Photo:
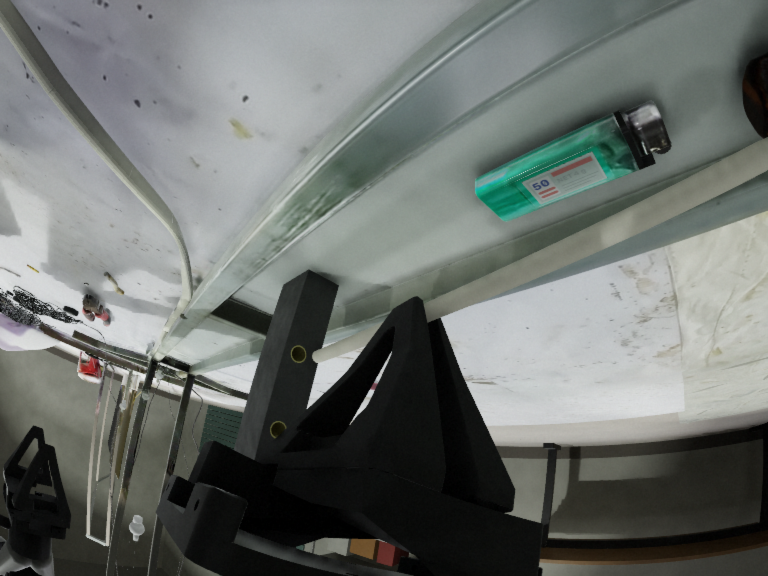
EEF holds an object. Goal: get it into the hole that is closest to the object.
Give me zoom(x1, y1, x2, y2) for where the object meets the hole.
zoom(250, 320, 350, 420)
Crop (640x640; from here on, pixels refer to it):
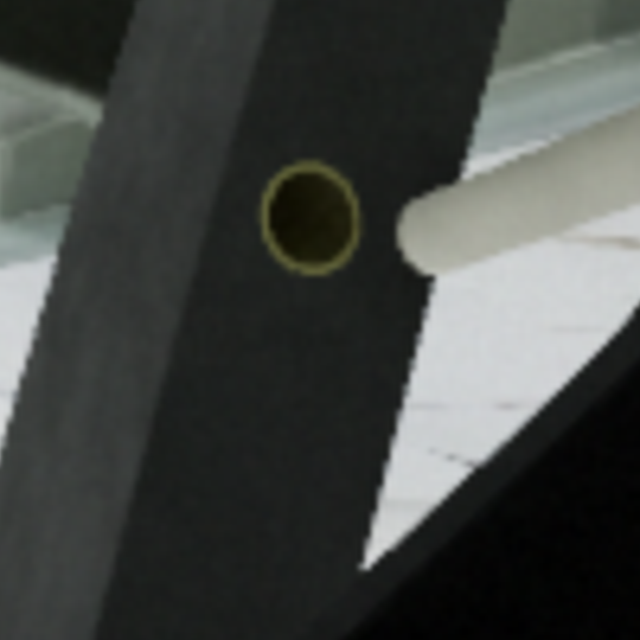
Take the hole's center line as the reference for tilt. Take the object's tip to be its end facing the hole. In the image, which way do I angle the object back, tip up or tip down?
Tip up
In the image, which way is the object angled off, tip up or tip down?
Tip down
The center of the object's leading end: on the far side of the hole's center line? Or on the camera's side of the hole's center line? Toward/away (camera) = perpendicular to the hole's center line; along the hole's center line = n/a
Camera's side
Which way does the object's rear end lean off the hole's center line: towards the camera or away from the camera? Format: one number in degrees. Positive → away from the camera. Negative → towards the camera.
-1
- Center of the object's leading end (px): (431, 236)
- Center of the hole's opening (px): (311, 218)
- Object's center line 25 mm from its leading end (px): (573, 180)
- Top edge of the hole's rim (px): (301, 170)
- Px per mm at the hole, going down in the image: 10.0
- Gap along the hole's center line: 0.0297 m
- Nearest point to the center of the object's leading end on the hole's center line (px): (460, 187)
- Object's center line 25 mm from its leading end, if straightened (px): (586, 208)
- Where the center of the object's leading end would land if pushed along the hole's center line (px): (284, 262)
